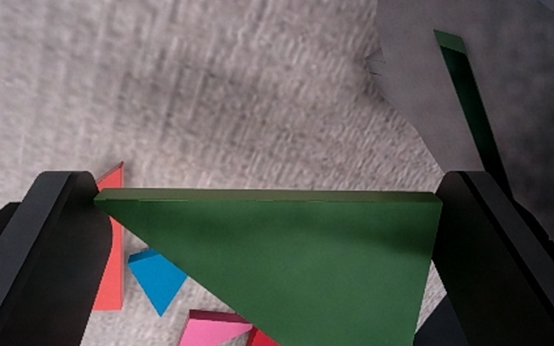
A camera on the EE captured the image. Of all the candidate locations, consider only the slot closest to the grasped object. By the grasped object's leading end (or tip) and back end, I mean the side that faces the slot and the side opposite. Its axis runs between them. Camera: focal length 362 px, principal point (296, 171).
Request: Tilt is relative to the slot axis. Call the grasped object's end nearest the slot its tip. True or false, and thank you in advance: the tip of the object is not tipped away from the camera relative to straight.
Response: True

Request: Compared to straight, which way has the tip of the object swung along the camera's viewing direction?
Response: Toward the camera

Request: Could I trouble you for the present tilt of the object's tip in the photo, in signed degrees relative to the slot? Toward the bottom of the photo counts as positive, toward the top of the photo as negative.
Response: -7°

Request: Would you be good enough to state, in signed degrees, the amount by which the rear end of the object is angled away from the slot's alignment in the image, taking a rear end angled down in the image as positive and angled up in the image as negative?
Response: +7°

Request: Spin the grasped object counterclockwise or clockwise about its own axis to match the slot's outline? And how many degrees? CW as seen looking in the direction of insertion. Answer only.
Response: Clockwise, 10 degrees

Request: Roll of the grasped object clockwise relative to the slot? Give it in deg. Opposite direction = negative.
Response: -10

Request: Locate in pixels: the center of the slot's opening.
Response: (491, 163)

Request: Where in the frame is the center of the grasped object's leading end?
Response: (438, 196)

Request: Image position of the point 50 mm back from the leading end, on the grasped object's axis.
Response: (273, 327)

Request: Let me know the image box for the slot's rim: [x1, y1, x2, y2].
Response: [439, 45, 530, 251]

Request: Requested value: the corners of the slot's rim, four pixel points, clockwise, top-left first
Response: (439, 45), (465, 54), (530, 251), (507, 231)

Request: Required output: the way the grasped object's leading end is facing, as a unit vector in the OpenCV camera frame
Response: [0.75, -0.65, -0.15]

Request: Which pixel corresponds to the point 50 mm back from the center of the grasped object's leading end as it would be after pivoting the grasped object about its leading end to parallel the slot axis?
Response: (255, 309)

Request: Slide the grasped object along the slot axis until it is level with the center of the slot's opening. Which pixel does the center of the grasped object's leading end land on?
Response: (491, 164)
